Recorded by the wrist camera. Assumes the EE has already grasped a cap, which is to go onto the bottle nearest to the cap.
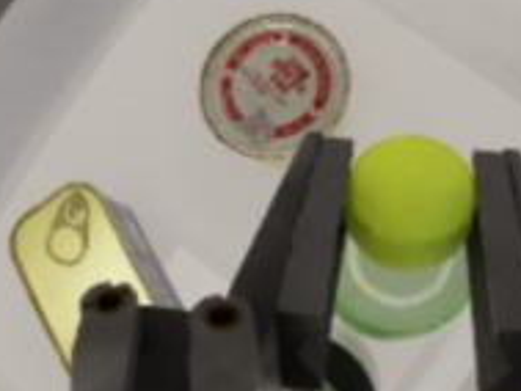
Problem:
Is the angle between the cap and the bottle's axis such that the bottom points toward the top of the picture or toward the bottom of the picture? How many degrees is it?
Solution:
23° down
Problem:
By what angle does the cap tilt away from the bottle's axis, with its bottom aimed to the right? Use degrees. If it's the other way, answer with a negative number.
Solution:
-2
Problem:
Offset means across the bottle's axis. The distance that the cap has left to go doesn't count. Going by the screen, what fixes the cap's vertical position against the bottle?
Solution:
Bring it lower
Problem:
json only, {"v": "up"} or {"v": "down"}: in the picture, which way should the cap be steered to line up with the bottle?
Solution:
{"v": "down"}
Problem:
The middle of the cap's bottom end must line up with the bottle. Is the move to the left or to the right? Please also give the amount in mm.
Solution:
1 mm left
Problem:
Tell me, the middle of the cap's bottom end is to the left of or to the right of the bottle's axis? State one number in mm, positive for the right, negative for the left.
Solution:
1
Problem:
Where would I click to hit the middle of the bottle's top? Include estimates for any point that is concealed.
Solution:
(402, 251)
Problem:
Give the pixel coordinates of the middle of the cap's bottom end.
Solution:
(408, 214)
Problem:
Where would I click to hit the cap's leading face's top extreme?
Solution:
(406, 161)
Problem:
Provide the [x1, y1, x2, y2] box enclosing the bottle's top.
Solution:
[354, 204, 449, 298]
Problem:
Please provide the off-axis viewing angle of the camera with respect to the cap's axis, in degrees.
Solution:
29
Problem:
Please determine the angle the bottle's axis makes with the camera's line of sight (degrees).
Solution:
3
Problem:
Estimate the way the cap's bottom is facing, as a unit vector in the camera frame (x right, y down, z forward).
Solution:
[-0.06, 0.50, 0.86]
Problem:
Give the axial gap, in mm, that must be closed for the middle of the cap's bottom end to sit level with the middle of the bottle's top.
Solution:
Can't tell exactly from nearly end-on: probably 6 to 24 mm. A look from the side would settle it.
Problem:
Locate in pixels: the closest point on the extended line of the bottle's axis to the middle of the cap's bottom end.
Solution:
(404, 248)
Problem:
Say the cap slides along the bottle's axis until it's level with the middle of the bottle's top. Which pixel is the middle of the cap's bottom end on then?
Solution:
(406, 220)
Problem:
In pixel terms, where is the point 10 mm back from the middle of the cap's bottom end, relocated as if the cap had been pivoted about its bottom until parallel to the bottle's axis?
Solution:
(409, 209)
